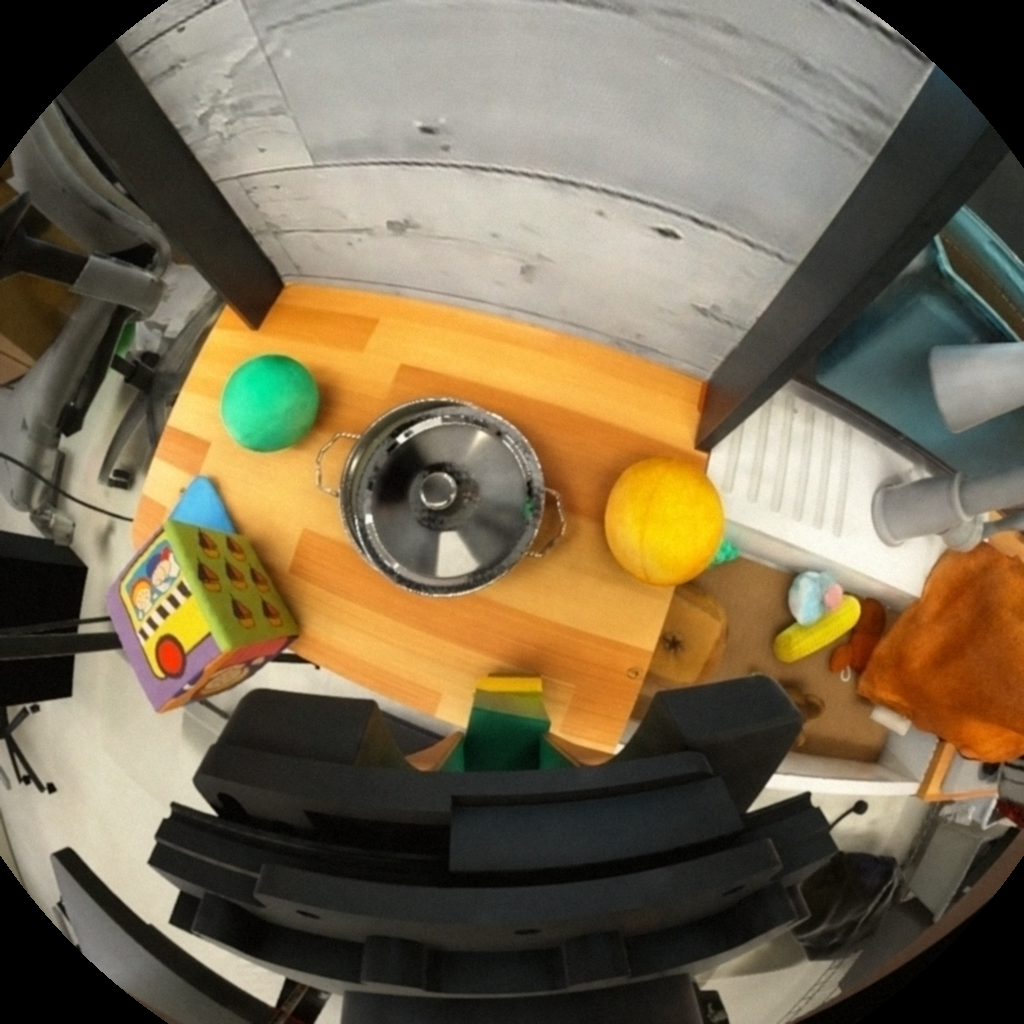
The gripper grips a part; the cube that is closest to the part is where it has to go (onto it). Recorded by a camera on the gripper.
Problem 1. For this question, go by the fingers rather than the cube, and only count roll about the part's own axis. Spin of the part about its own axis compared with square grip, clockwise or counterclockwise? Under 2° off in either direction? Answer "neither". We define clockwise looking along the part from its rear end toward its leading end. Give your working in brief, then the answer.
Across its leading end, its midline runs from (468, 718) to (535, 731)
Square in the fingers, that would run from (467, 725) to (536, 724)
So it's rolled about 13° clockwise
So: clockwise

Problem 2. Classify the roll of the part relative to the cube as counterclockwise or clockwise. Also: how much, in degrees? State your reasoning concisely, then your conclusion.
Across its leading end, its midline runs from (468, 718) to (535, 731)
Matched to the cube, that would run from (467, 725) to (536, 724)
So it's rolled about 12° clockwise
So: clockwise, 12°

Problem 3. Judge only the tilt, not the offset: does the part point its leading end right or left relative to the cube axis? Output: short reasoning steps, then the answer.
Leading end at (502, 725)
20 mm back along its center line: (503, 742)
If it were straight, that would be at (498, 742)
The difference has a component of 4.6 px right
At about 2.65 px/mm, that's 4.6 / 2.65 = 1.7 mm
Its rear end leans asin(1.7 / 20) = 5° that way, so its leading end points left
So: left
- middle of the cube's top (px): (507, 723)
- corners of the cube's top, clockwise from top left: (471, 690), (542, 691), (541, 754), (472, 753)
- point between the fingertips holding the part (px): (498, 739)
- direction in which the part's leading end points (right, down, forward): [-0.04, 0.17, 0.99]
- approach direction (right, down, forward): [0.05, 0.17, 0.99]
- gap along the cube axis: 1.7 mm
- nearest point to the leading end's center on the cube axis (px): (506, 725)
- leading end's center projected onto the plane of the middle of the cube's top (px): (502, 724)
